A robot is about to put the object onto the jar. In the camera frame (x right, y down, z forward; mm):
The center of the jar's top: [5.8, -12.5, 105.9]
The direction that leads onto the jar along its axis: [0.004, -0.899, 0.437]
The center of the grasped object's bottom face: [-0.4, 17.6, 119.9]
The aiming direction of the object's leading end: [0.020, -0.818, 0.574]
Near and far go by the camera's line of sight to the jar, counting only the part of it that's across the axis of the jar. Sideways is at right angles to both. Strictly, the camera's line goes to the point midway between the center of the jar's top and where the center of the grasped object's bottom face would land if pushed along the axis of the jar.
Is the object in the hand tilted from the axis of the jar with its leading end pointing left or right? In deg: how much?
0.7° right
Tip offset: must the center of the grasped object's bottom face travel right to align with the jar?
Yes
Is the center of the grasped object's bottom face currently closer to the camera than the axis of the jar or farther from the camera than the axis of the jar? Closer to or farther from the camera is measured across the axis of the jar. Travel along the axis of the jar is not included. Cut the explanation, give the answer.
Farther
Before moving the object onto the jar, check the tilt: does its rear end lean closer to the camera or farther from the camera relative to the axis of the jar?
Closer
